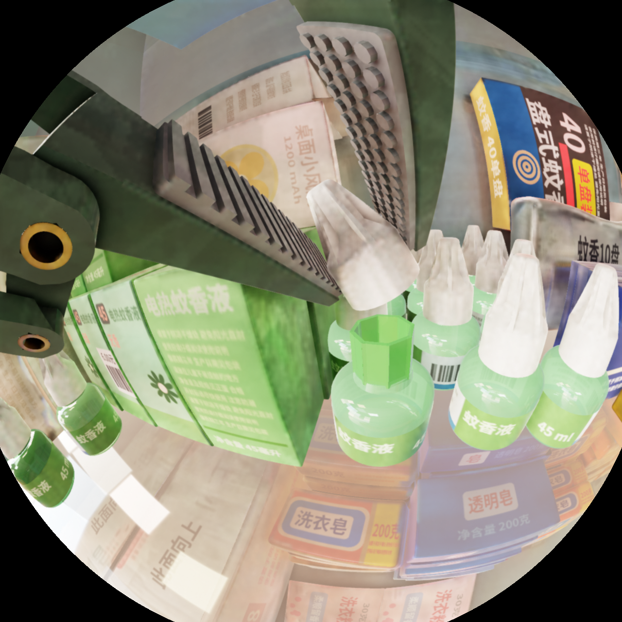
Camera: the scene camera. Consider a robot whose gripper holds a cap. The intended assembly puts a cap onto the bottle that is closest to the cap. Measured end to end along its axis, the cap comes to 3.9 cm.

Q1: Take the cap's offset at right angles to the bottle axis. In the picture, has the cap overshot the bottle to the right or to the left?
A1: It has overshot to the right.

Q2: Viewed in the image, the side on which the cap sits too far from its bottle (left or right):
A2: Right

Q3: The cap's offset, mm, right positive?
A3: 1 mm

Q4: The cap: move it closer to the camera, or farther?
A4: Closer

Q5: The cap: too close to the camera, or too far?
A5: Too far

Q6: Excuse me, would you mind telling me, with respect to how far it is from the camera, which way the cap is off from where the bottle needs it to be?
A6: Too far from the camera

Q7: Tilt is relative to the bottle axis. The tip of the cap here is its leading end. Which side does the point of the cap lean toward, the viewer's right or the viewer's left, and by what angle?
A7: The viewer's right, 26°

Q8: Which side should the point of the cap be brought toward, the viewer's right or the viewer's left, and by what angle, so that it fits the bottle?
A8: The viewer's left, 26°
